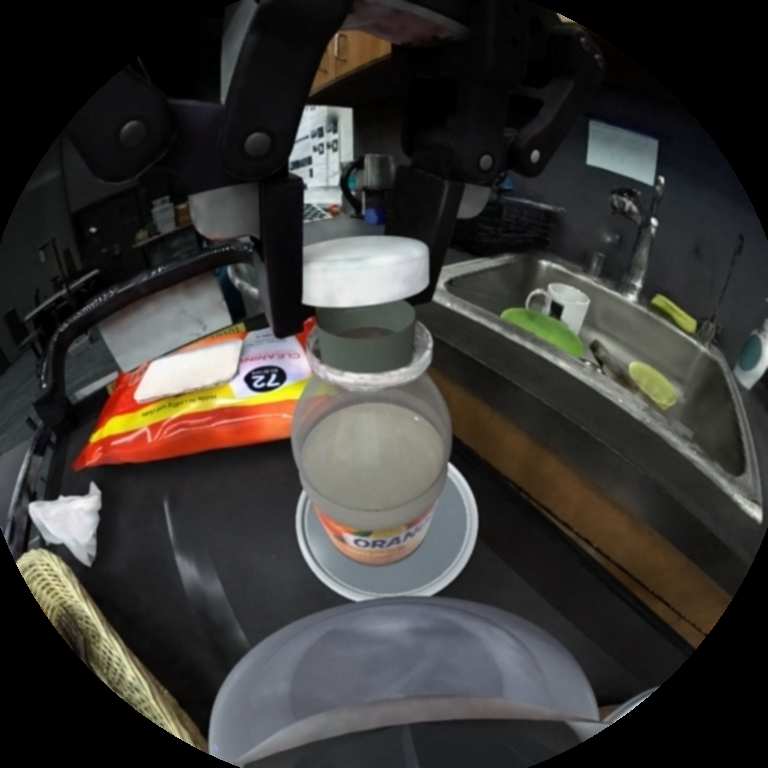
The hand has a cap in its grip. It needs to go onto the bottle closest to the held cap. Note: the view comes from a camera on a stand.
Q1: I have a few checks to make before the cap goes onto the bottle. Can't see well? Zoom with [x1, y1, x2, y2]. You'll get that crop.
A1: [270, 190, 510, 430]
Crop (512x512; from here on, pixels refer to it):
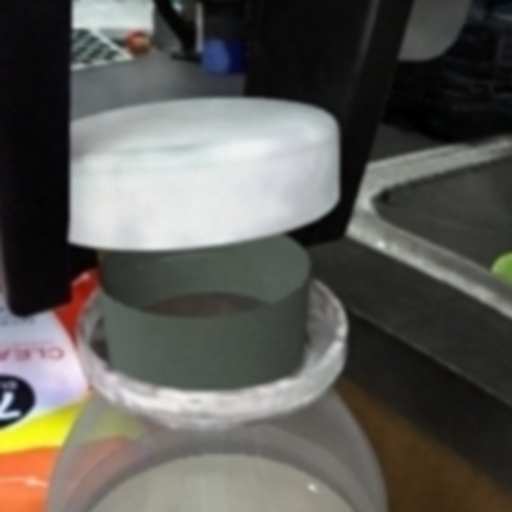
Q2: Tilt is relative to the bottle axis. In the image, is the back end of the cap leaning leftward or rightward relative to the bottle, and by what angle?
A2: Leftward, 2°
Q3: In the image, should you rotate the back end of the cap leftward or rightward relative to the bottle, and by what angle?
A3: Rightward, 2°
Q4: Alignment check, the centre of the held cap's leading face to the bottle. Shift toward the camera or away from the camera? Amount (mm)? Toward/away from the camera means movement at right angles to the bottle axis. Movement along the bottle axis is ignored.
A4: Toward, 1.4 mm
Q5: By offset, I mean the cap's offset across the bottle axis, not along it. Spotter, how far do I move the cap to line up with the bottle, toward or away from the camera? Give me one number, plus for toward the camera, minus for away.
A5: +1.4 mm
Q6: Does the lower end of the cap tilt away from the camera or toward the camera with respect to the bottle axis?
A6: Toward
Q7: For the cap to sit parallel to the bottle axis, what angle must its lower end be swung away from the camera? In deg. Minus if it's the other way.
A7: 3
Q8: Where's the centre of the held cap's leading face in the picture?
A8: (187, 195)
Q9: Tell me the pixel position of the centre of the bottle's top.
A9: (211, 309)
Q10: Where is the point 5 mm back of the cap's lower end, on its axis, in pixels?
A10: (184, 155)
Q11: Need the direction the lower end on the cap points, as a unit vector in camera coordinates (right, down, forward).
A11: [0.05, 0.79, 0.61]
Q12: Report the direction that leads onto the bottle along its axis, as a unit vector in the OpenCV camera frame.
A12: [0.01, 0.75, 0.66]
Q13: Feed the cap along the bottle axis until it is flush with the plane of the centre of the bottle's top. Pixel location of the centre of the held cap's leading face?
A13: (193, 304)
